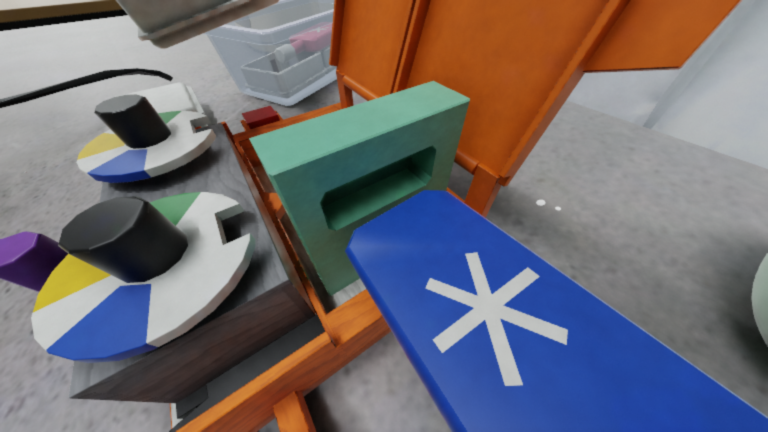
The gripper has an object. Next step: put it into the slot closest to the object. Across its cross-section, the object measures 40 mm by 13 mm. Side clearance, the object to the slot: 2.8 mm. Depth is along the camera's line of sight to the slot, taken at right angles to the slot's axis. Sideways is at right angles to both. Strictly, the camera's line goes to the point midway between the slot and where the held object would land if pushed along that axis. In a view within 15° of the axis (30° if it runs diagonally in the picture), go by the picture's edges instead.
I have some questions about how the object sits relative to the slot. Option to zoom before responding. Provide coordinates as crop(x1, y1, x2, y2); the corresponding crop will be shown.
crop(290, 32, 690, 432)
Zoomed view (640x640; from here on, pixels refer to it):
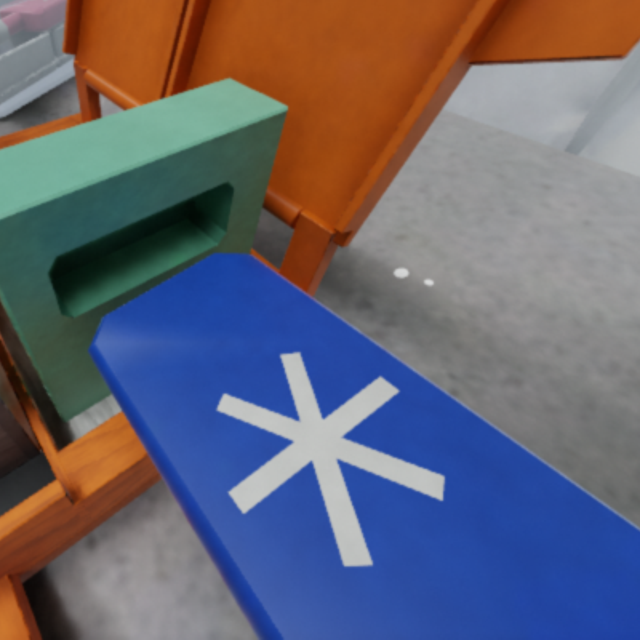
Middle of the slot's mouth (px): [151, 249]
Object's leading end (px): [163, 298]
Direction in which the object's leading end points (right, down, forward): [-0.50, -0.55, 0.67]
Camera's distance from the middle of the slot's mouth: 8.3 cm
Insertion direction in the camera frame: [-0.56, -0.63, 0.54]
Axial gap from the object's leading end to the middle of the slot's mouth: 8 mm
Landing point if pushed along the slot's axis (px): [144, 277]

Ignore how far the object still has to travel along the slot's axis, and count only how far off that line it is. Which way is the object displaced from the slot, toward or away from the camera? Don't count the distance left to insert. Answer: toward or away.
away

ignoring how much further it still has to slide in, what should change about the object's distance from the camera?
make it closer

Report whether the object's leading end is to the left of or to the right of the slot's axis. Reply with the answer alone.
Left

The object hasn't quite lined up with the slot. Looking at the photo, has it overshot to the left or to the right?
It has overshot to the left.

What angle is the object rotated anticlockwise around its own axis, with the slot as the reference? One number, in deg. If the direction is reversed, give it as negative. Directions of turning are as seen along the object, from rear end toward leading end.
+7

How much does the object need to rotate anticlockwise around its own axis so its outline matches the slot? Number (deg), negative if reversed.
-7

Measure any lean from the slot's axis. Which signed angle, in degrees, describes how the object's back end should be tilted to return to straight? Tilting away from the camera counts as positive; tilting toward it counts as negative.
+9°
